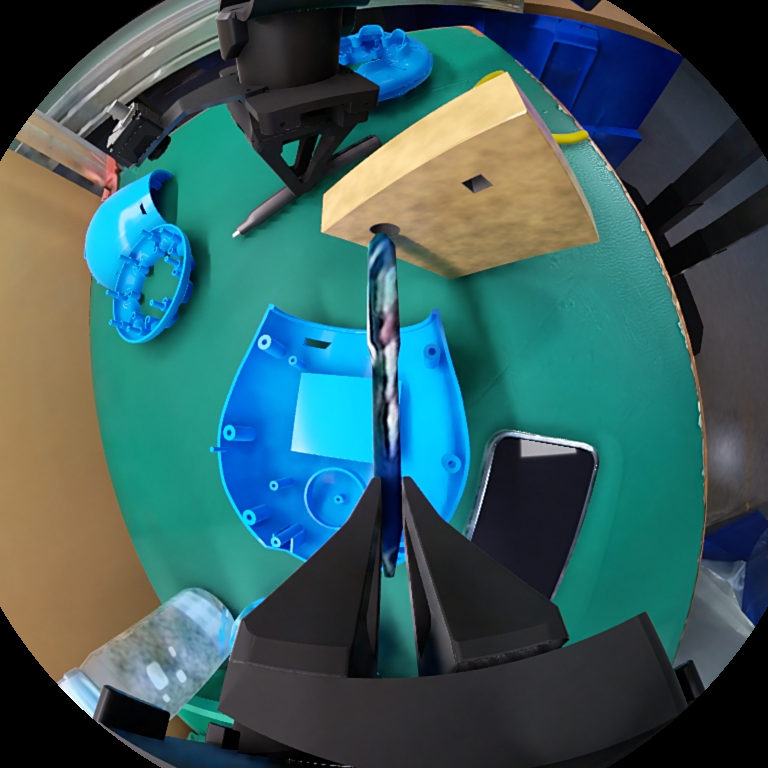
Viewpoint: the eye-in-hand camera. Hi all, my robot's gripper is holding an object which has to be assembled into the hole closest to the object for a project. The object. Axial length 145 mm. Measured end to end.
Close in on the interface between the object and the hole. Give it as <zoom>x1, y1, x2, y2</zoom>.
<zoom>300, 180, 440, 320</zoom>
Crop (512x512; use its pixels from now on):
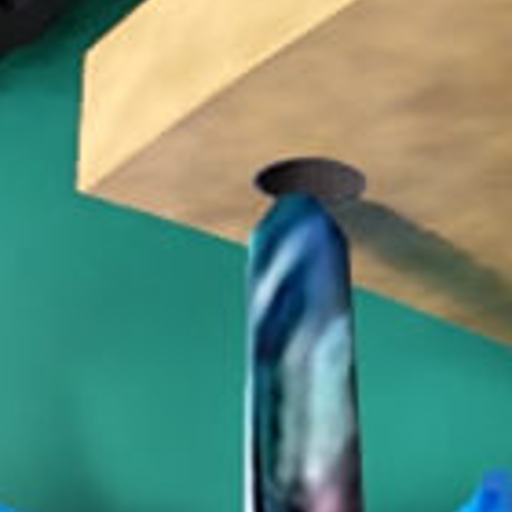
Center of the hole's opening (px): (310, 182)
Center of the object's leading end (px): (298, 202)
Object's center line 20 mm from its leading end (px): (301, 343)
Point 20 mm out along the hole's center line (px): (314, 326)
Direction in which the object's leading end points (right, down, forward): [-0.02, -0.99, 0.13]
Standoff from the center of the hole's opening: 3.2 mm
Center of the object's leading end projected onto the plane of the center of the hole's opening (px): (297, 181)

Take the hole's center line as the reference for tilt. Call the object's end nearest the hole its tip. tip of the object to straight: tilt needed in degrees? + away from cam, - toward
-6°
